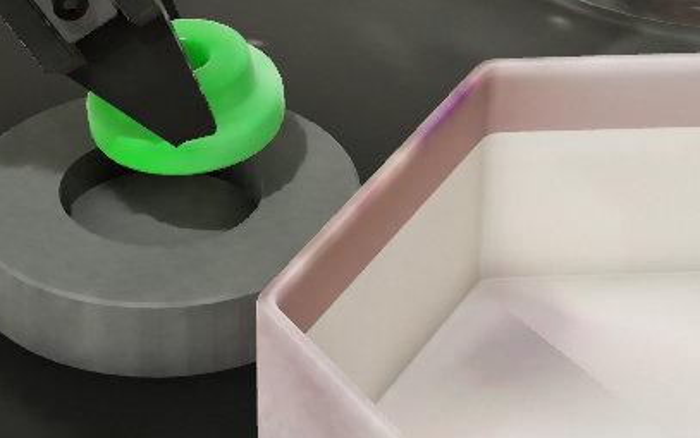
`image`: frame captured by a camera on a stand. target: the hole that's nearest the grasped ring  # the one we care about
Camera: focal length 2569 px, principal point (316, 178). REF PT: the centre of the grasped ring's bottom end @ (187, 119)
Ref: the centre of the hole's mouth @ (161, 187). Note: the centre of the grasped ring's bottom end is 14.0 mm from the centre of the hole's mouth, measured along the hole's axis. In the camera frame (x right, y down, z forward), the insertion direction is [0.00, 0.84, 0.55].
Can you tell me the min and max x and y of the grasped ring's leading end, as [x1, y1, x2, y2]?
[90, 65, 285, 176]

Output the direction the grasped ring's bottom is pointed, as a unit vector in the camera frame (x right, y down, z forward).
[0.06, 0.80, 0.59]

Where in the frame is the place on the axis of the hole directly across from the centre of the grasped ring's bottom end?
(158, 118)

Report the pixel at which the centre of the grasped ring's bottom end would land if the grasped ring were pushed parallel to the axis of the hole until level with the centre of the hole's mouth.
(189, 188)

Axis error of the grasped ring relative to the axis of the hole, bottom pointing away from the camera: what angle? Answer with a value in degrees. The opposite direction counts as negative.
2.9

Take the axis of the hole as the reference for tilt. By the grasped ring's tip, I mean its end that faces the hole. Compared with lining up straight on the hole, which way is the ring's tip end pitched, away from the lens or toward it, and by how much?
Away from the lens, 2.9°

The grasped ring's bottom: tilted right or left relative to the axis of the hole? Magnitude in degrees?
right, 4.1°

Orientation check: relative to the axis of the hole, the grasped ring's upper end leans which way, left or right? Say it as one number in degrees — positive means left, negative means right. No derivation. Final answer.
4.1

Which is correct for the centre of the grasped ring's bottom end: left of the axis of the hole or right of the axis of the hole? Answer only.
right

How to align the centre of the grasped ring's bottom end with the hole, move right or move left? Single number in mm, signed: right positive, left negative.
-5

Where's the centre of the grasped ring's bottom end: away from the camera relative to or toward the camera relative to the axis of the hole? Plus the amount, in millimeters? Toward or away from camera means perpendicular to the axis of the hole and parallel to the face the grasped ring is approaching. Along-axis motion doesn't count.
toward, 1 mm
